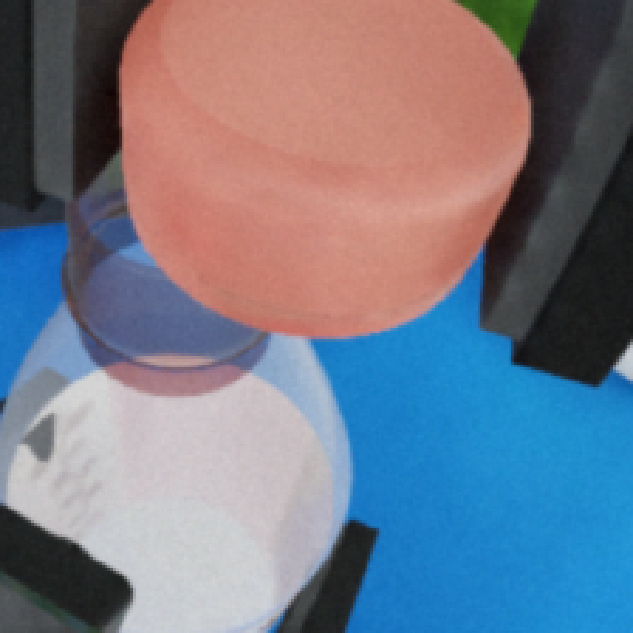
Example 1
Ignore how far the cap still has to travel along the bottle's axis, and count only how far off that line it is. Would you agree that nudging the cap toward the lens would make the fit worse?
Yes

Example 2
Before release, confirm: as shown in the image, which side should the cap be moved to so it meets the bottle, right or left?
Left

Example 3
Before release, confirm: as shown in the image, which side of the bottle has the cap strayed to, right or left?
Right

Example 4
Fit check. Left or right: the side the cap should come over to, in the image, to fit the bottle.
Left

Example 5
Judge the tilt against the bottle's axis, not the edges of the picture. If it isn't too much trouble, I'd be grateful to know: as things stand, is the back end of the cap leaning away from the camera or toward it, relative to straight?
Toward
